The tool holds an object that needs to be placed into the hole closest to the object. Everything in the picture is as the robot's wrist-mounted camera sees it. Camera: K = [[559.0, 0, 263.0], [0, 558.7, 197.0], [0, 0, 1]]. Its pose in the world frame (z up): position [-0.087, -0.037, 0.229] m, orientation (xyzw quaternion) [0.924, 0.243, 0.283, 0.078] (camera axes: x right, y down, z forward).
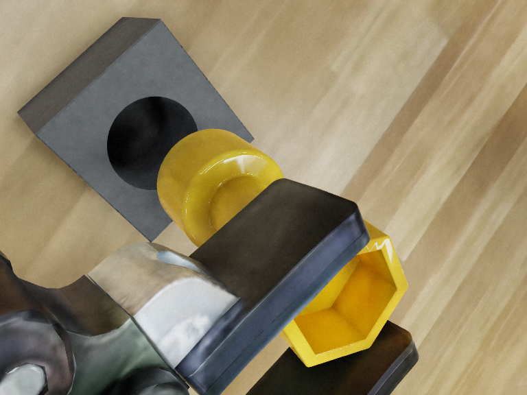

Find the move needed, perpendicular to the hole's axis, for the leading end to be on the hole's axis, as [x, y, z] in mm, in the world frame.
[-5.6, 0.7, 0.0]
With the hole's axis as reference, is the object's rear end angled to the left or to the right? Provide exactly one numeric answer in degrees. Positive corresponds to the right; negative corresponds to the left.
-1
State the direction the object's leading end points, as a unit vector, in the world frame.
[-0.04, 0.09, -1.00]
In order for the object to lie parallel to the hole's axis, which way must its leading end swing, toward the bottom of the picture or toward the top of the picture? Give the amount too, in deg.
5° down
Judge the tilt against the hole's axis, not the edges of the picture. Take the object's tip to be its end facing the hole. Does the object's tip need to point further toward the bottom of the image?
Yes
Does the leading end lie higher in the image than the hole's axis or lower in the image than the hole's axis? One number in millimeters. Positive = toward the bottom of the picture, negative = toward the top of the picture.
3.8
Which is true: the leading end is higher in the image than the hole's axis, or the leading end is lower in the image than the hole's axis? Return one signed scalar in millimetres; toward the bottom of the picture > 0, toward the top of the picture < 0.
3.8
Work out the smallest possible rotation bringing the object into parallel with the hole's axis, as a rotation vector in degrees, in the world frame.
[-5, -2, 0]
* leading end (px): (206, 178)
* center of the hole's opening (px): (154, 144)
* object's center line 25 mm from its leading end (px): (246, 213)
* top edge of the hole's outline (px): (151, 96)
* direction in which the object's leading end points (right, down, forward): [-0.47, -0.37, 0.80]
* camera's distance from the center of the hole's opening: 18.2 cm
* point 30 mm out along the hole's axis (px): (190, 166)
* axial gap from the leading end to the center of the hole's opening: 30.8 mm
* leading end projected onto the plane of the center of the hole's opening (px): (168, 154)
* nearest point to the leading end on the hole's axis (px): (191, 167)
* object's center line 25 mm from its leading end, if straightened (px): (247, 204)
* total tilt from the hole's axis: 5°
